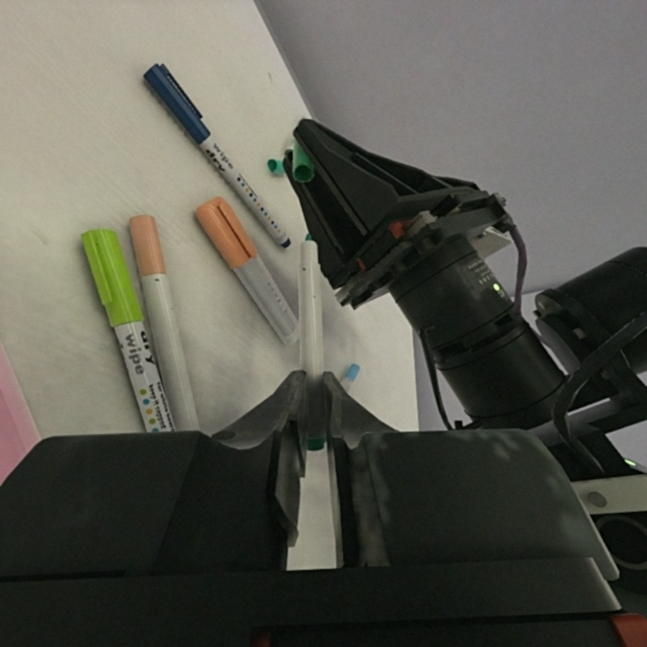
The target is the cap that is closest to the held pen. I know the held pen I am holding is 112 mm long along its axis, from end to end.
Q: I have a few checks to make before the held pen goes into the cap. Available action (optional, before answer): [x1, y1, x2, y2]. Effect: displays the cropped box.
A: [200, 100, 410, 310]
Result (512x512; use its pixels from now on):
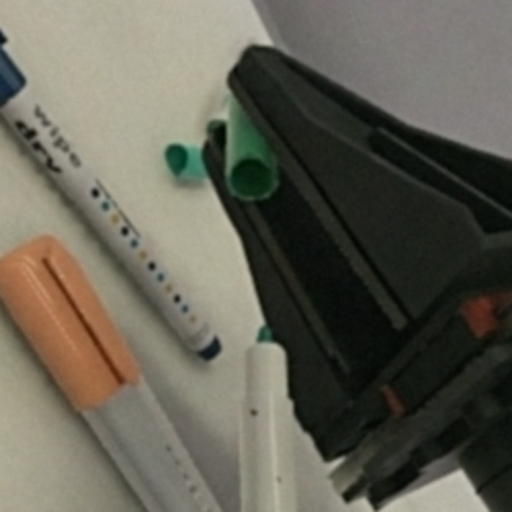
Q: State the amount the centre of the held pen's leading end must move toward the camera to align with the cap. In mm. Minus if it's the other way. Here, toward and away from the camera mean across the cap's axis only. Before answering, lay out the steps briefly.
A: Leading end at (263, 325), cap at (251, 178)
Gap along the axis ≈ 35.0 mm
Pushed straight in, it lands at (262, 219)
Its miss has a component of 40.1 px away from the camera
Scale that way ≈ 3.69 px/mm
Offset = 40.1 / 3.69 = 10.9 mm
=> 10.9
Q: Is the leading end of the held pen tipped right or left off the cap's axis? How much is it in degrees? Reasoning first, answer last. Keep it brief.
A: Leading end at (263, 325)
30 mm back along its center line: (267, 452)
If it were straight, that would be at (265, 435)
The difference has a component of 2.7 px right
At about 4.68 px/mm, that's 2.7 / 4.68 = 0.6 mm
Its back end leans asin(0.6 / 30) = 1° that way, so its leading end points left
=> Left, 1 deg
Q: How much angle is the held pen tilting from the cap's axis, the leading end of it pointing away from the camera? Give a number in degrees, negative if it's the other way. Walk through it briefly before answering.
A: If it were straight, the held pen would be seen about 46° from end-on
It's seen about 62° from end-on
Its back end leans 62 - 46 = 16° away from the camera, so its leading end points toward the camera
=> -16
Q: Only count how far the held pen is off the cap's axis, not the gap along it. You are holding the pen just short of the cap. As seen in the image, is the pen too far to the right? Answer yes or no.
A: Yes
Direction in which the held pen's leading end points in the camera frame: [-0.04, -0.98, 0.18]
